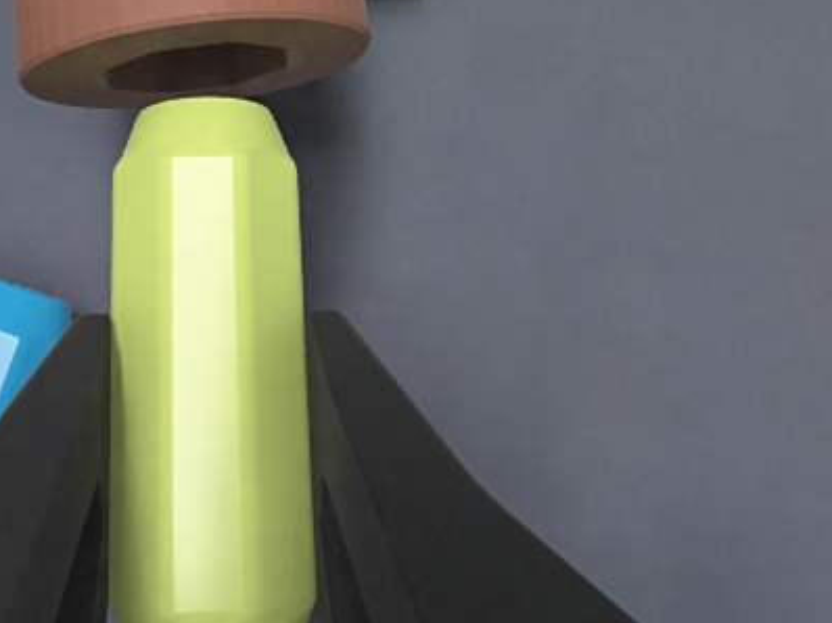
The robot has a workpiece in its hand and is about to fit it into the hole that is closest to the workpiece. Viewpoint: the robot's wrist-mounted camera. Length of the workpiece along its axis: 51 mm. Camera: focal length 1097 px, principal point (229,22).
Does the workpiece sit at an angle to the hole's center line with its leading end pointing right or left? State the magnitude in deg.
Right, 6°
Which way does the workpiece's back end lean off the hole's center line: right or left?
Left
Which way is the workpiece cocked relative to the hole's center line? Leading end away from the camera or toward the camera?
Away
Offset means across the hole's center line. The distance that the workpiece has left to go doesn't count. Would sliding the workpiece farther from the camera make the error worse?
No
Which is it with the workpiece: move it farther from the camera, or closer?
Move it farther from the camera, 1.7 mm.
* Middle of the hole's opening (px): (196,69)
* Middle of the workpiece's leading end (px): (204,113)
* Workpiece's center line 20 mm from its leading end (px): (208,311)
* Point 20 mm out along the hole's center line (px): (219,260)
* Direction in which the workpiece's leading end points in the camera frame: [-0.03, -0.94, 0.33]
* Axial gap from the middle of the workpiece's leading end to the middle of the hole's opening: 0.0051 m
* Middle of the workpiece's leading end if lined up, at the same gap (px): (202,116)
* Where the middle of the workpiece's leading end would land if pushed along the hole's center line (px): (198,65)
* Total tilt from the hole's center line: 7°
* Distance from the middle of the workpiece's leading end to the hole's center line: 0.0017 m
